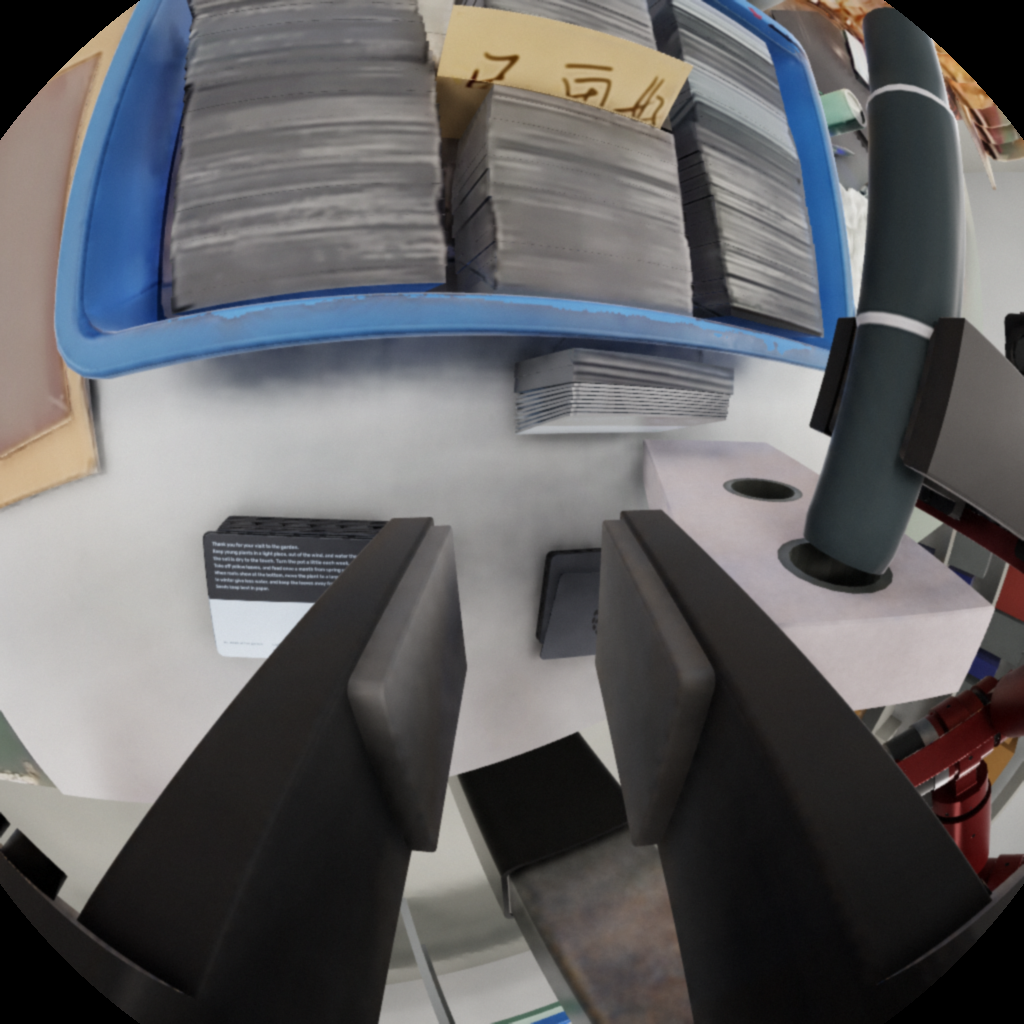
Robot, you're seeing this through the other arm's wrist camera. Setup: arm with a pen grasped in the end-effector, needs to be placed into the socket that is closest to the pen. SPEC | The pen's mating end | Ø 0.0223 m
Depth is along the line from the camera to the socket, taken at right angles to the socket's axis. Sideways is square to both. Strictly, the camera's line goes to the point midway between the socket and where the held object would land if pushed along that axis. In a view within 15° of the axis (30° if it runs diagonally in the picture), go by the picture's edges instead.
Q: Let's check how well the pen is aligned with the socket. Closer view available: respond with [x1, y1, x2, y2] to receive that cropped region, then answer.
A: [484, 220, 1024, 760]
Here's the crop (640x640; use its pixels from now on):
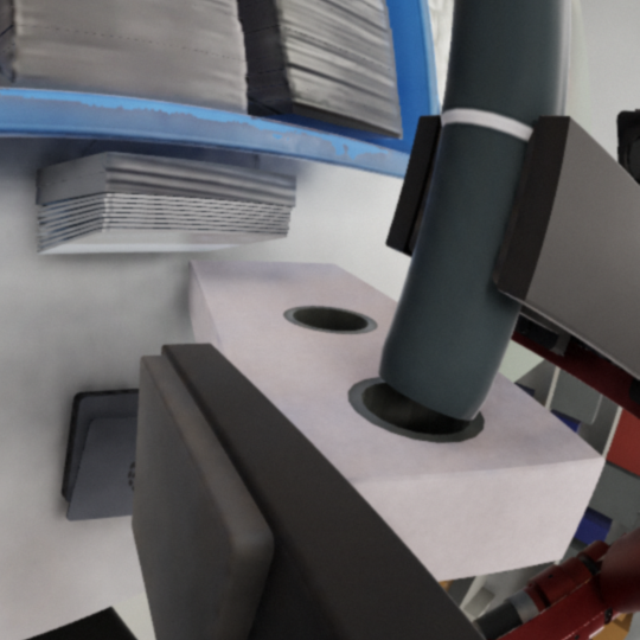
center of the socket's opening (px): (416, 405)
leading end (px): (426, 393)
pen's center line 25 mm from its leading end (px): (472, 260)
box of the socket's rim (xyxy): [361, 382, 470, 434]
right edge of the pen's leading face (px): (475, 417)
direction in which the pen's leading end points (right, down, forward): [-0.19, 0.92, 0.35]
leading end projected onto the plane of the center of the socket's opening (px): (421, 416)
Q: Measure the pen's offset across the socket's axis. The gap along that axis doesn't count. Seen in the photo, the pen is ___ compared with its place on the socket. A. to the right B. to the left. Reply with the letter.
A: A
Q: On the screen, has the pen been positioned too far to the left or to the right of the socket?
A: It has been positioned too far to the right.
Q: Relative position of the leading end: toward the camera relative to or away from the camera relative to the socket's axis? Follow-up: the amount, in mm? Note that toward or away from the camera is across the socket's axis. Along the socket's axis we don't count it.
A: 5 mm toward
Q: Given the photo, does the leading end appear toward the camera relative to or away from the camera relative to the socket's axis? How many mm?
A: 5 mm toward
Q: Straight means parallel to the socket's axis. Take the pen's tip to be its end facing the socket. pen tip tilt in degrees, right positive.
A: -11
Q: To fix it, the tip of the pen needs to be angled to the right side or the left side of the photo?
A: It needs to be angled to the right side.
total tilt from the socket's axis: 15°
